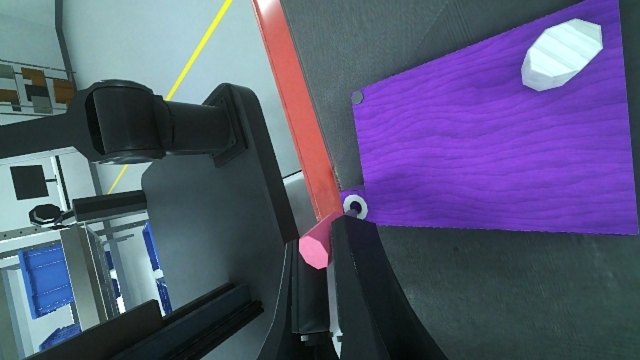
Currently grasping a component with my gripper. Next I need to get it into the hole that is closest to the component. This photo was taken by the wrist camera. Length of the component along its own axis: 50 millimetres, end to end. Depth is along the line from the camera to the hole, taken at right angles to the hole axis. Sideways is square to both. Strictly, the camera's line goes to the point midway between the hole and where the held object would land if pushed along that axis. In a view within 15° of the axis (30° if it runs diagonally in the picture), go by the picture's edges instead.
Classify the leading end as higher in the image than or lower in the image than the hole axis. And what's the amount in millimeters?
2.4 mm lower
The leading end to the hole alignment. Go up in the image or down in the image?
Up
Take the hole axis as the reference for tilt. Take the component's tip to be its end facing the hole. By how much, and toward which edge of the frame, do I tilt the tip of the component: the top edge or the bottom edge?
10° toward the bottom edge
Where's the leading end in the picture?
(354, 211)
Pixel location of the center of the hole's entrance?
(354, 207)
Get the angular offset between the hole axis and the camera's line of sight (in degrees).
33
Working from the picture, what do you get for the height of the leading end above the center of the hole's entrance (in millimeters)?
3.5
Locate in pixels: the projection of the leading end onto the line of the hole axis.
(352, 209)
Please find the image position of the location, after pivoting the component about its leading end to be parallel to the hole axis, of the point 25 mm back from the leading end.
(334, 222)
